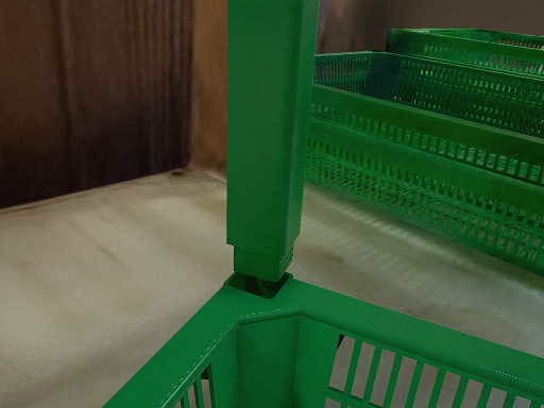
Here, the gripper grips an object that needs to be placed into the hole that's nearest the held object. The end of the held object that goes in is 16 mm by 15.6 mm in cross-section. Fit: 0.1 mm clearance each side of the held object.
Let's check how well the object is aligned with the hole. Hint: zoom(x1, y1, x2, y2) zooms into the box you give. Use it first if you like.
zoom(180, 90, 410, 320)
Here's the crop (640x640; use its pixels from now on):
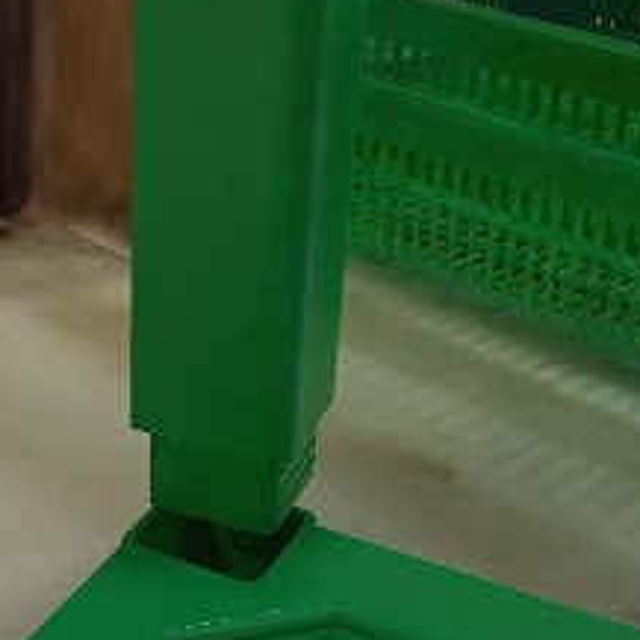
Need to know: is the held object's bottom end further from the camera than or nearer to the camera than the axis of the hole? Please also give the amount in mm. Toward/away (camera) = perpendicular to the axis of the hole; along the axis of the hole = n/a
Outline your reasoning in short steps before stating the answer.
Leading end at (235, 488), hole at (221, 528)
Gap along the axis ≈ 3.0 mm
Pushed straight in, it lands at (233, 509)
Its miss has a component of 20.3 px further from the camera
Scale that way ≈ 4.6 px/mm
Offset = 20.3 / 4.6 = 4.4 mm
Answer: 4.4 mm further
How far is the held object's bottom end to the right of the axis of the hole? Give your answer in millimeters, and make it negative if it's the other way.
1.2
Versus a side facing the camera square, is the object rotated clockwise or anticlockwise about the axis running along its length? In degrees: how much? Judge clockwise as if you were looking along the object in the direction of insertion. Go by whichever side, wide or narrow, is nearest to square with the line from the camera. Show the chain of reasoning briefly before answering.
Across its leading end, its midline runs from (176, 472) to (295, 504)
Square to the camera, that would run from (171, 485) to (299, 491)
So it's rolled about 21° clockwise
Answer: 21° clockwise
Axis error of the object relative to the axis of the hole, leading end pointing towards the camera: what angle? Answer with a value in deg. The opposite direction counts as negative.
-2
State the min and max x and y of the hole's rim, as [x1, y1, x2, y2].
[129, 478, 309, 584]
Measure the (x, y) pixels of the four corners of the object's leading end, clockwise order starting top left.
(202, 442), (316, 471), (271, 539), (149, 505)
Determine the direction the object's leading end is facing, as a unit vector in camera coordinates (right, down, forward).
[-0.05, 0.89, 0.45]
